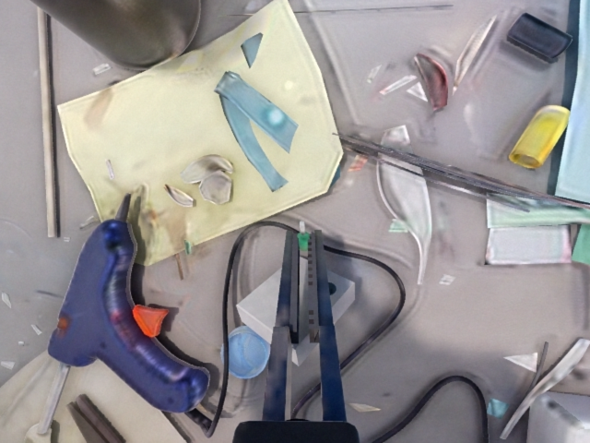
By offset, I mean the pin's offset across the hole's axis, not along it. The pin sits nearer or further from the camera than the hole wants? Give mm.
Further, 6.2 mm.
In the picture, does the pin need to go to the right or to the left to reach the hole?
It needs to go to the right.
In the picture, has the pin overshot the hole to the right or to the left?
It has overshot to the left.
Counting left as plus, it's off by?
9.7 mm
